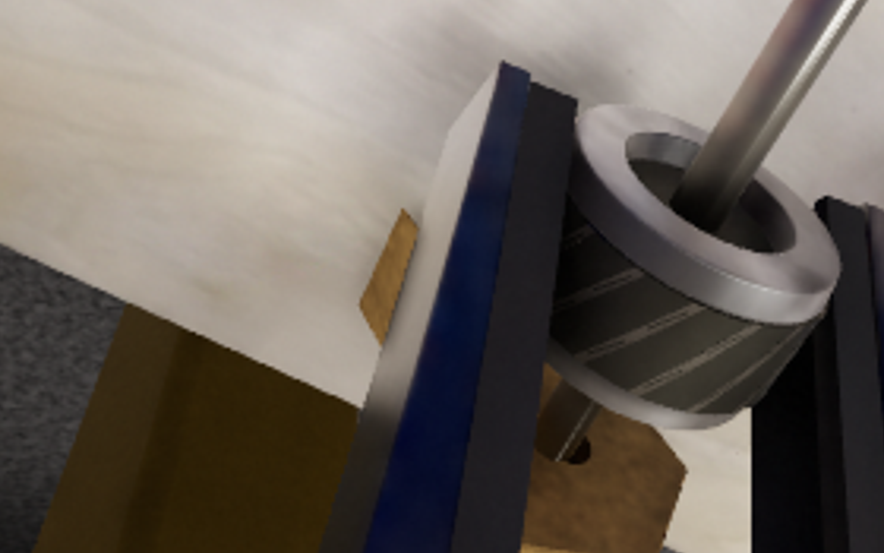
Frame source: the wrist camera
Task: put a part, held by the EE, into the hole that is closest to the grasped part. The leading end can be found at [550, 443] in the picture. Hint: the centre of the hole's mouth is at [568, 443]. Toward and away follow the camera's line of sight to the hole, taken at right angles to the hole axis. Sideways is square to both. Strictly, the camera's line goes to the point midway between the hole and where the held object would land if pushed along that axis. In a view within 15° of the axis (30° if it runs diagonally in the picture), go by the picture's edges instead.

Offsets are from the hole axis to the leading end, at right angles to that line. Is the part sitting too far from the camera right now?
No
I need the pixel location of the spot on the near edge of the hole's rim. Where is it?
[558, 458]
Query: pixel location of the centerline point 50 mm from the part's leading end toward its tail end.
[696, 211]
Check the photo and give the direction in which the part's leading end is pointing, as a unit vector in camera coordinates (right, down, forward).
[-0.45, 0.81, 0.38]
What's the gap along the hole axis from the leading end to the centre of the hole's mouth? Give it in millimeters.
2.9 mm
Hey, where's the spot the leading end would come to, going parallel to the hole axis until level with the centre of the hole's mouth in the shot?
[543, 454]
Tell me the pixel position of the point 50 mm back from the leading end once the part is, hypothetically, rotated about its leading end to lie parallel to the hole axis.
[694, 211]
